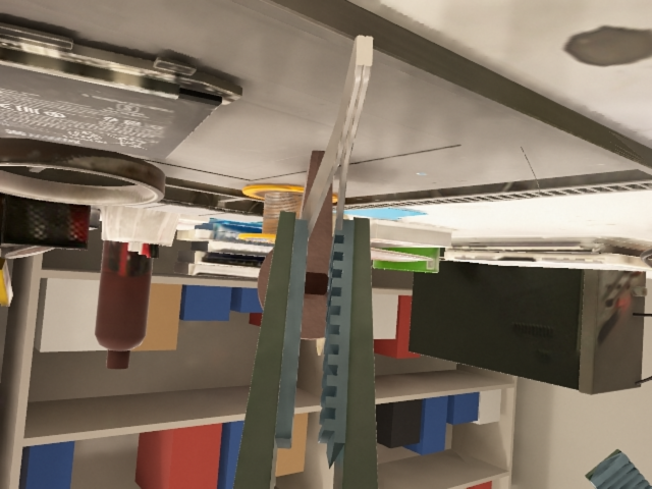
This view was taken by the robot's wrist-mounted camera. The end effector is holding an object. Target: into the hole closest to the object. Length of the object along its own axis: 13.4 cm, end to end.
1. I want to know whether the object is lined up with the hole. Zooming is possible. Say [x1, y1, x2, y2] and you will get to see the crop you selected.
[230, 170, 420, 360]
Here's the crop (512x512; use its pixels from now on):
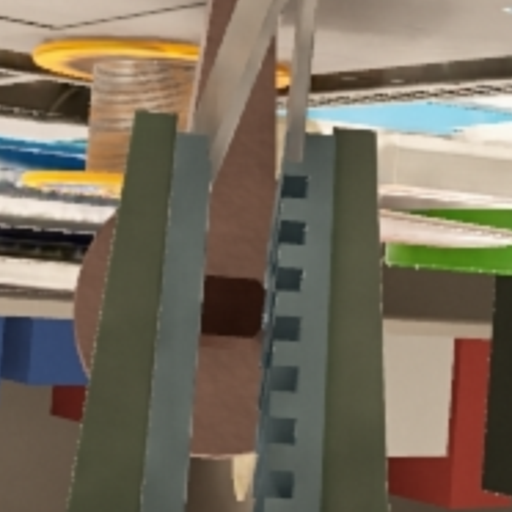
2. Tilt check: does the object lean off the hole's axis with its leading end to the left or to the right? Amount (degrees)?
1 degree left
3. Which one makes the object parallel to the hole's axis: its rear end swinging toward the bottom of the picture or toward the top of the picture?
down
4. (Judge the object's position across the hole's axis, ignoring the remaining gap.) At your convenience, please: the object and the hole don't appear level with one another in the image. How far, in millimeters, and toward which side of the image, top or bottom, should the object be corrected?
Toward the top, 3 mm
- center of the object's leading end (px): (205, 332)
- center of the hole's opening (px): (219, 312)
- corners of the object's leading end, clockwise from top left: (134, 323), (275, 334), (275, 340), (134, 329)
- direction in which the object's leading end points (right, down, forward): [-0.09, 0.31, 0.95]
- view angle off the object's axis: 13 degrees
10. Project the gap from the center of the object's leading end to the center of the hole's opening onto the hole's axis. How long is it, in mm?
Unclear when looking along the axis: probably 0 to 19 mm. A look from the side would help.
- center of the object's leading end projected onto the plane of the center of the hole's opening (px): (204, 331)
